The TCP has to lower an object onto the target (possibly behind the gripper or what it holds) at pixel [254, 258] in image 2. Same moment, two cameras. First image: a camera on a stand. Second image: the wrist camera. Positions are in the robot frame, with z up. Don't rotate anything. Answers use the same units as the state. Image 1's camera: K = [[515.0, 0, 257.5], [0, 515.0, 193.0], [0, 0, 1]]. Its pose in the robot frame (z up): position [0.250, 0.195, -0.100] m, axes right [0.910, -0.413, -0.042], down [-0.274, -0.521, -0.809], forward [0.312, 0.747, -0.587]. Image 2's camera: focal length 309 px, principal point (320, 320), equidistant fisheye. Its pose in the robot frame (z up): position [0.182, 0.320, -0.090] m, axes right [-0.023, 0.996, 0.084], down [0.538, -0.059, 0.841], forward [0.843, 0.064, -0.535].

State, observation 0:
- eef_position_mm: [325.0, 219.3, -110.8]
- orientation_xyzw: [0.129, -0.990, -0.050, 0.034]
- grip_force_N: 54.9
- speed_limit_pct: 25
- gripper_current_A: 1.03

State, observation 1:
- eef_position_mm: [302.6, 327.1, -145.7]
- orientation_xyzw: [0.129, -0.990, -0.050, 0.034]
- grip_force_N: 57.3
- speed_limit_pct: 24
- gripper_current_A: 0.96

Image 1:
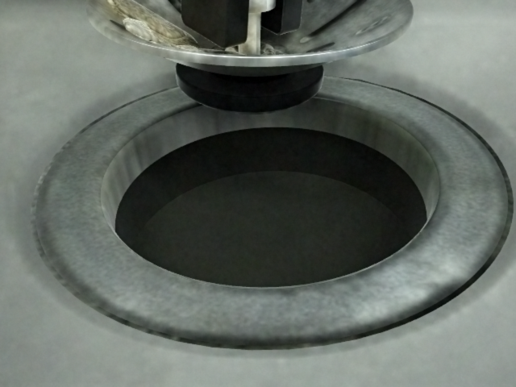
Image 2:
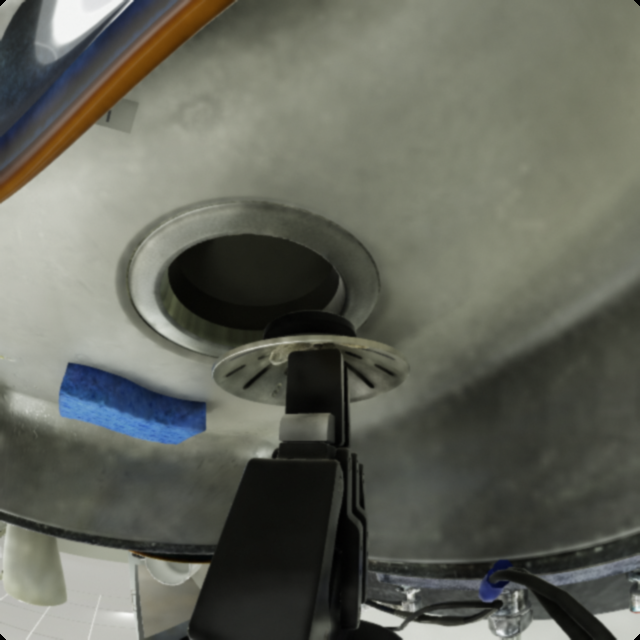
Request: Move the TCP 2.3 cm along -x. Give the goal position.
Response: [279.6, 327.1, -145.7]
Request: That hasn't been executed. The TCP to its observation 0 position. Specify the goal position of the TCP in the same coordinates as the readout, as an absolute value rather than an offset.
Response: [325.0, 219.3, -110.8]
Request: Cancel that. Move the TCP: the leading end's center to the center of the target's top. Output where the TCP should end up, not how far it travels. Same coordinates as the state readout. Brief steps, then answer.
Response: Now at [302.6, 327.1, -145.7]
Move by [-6.7, -25.8, -40.0]
x: 302.6 - 6.7 = 295.9
y: 327.1 - 25.8 = 301.3
z: -145.7 - 40.0 = -185.7
Answer: [295.9, 301.3, -185.7]
